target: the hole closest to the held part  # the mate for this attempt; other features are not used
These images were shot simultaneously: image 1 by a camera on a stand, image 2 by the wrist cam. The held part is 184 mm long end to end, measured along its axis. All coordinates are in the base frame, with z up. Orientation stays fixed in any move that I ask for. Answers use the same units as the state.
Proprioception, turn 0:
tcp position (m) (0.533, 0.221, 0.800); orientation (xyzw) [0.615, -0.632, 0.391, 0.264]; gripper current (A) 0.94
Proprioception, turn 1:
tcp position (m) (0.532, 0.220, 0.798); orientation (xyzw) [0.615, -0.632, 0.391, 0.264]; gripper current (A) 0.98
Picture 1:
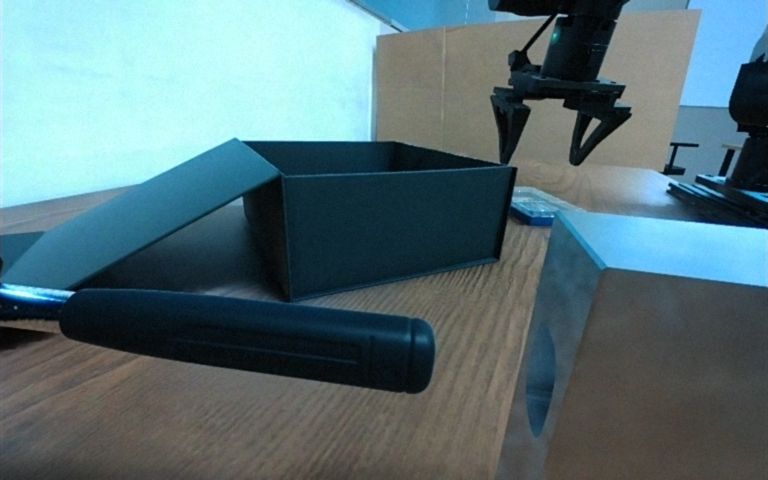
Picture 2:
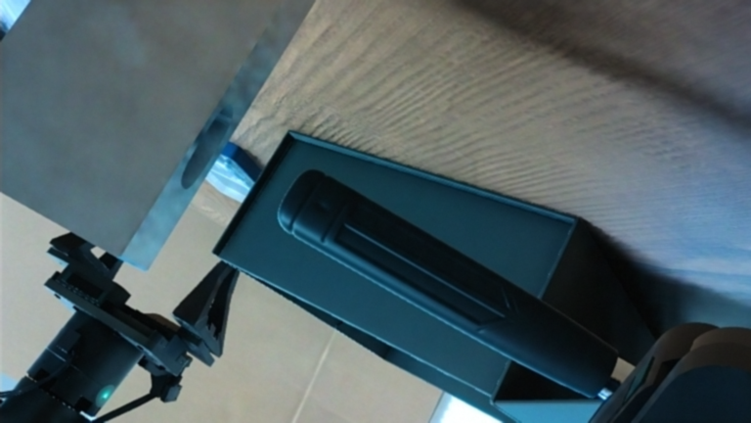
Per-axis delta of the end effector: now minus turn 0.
(-0.001, -0.001, -0.002)
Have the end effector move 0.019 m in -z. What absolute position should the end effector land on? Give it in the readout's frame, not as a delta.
(0.532, 0.220, 0.779)
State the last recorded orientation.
[0.615, -0.632, 0.391, 0.264]
